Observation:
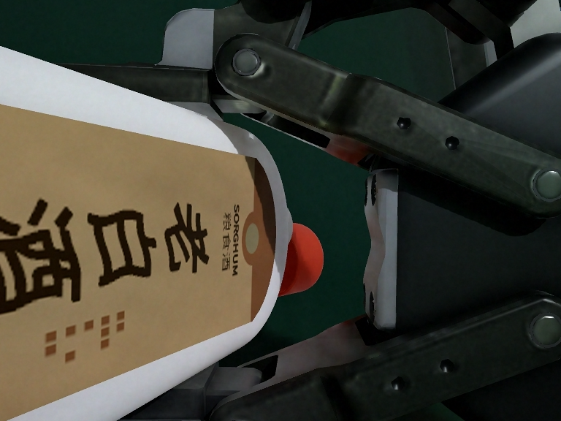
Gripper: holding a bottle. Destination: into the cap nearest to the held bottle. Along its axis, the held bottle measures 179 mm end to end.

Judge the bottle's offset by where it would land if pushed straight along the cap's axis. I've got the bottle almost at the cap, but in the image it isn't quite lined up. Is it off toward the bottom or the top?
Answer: top
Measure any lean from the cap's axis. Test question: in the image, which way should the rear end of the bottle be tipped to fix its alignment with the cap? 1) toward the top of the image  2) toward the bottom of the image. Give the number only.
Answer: 1
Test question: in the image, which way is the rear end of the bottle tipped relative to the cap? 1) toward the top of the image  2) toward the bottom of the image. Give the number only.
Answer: 2
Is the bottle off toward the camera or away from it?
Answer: toward
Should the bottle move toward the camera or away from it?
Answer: away
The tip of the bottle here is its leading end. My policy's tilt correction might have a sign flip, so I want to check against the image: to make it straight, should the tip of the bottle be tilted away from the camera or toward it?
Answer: The tip should be tilted toward the camera.
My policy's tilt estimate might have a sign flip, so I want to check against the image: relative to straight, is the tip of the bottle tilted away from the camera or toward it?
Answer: The tip is tilted away from the camera.
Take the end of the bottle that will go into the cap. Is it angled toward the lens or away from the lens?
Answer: Away from the lens
